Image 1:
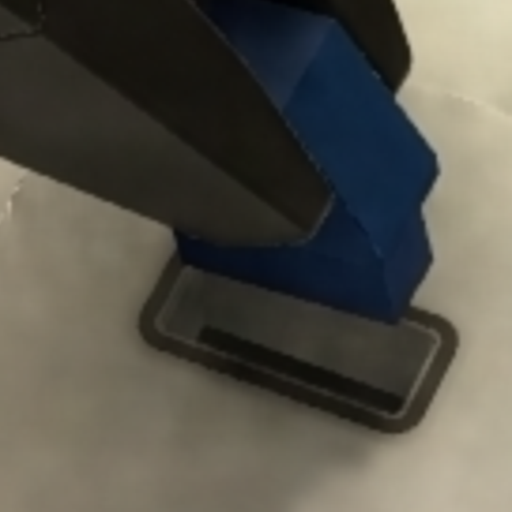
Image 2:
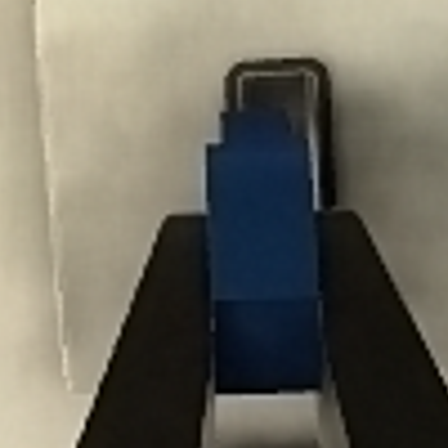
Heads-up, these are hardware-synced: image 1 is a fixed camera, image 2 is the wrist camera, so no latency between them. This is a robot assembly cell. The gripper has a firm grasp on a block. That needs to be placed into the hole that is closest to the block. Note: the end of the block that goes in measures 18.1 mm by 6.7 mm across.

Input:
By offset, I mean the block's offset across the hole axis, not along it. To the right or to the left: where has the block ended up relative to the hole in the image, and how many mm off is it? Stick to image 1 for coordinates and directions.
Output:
To the right, 0.7 mm
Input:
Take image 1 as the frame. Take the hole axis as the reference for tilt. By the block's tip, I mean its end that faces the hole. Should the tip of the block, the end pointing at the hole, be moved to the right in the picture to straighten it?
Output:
No
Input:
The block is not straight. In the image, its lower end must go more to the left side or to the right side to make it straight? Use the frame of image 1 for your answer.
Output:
left
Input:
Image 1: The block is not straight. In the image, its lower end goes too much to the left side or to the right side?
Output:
right
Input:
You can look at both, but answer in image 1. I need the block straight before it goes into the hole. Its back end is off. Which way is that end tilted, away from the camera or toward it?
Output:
Away from the camera.
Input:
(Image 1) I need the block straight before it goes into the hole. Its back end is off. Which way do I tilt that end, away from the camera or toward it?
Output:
Toward the camera.
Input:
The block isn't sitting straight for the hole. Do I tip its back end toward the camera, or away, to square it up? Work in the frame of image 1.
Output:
Toward
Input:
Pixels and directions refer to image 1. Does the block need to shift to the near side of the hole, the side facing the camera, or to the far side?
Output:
near
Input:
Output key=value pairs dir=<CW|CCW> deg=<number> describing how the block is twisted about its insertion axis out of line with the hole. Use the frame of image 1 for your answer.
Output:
dir=CW deg=2
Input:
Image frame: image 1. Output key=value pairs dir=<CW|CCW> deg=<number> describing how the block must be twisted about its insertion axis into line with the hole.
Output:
dir=CCW deg=2
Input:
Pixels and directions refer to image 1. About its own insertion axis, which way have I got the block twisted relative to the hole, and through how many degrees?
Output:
Clockwise, through 2 degrees.
